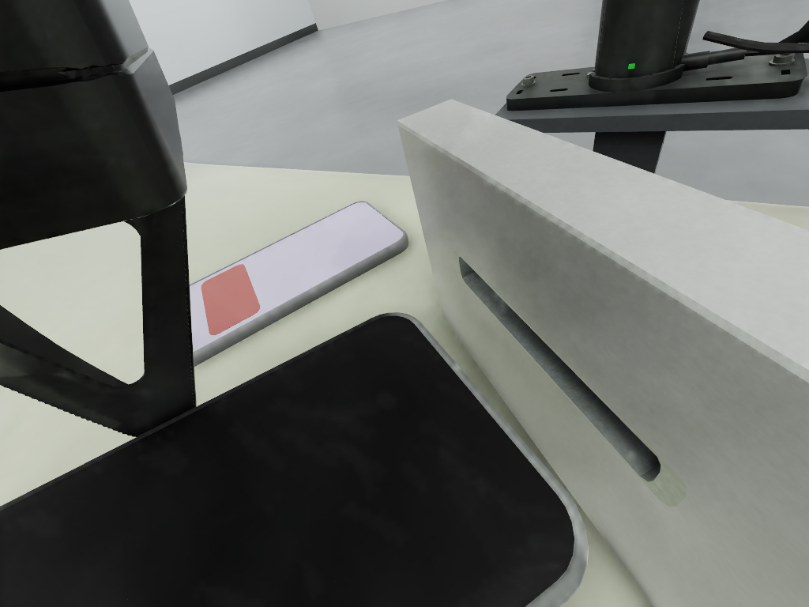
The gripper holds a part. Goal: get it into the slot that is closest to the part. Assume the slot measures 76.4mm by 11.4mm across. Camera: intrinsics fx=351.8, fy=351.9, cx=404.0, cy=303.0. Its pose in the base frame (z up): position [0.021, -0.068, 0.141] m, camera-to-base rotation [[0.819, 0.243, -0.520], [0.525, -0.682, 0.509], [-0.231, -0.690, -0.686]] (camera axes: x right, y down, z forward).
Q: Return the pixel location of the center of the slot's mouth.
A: [529, 340]

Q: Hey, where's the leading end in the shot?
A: [479, 395]

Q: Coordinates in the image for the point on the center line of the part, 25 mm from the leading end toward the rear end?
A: [389, 451]

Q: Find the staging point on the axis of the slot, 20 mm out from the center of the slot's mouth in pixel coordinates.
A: [463, 374]

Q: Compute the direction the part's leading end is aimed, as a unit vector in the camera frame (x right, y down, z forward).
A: [0.87, -0.44, 0.24]

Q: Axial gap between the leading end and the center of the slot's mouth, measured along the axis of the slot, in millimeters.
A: 19.6 mm

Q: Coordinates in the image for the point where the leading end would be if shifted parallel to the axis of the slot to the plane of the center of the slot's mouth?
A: [547, 360]

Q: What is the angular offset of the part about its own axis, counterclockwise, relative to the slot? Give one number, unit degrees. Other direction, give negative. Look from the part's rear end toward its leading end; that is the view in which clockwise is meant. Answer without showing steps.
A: 0.1

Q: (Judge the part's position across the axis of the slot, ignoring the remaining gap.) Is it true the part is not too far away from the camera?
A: Yes

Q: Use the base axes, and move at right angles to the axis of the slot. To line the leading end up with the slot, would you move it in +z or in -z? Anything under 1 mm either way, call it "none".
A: none

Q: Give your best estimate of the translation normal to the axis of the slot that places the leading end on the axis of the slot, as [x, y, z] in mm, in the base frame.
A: [-6.1, 4.3, -0.2]

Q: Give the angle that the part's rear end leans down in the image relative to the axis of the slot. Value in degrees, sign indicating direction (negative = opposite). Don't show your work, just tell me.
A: 3.7

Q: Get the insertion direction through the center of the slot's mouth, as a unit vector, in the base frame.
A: [0.57, 0.82, 0.00]

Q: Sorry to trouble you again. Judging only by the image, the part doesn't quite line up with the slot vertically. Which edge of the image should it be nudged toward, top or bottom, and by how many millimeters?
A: Top, 6.4 mm

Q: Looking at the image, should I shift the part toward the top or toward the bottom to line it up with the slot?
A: Shift it toward the top of the image.

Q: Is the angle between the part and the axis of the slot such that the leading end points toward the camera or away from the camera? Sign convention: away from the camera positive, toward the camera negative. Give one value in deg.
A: 6.0

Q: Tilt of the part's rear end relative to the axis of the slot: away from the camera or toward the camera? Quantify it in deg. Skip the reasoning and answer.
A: 6.0 deg toward
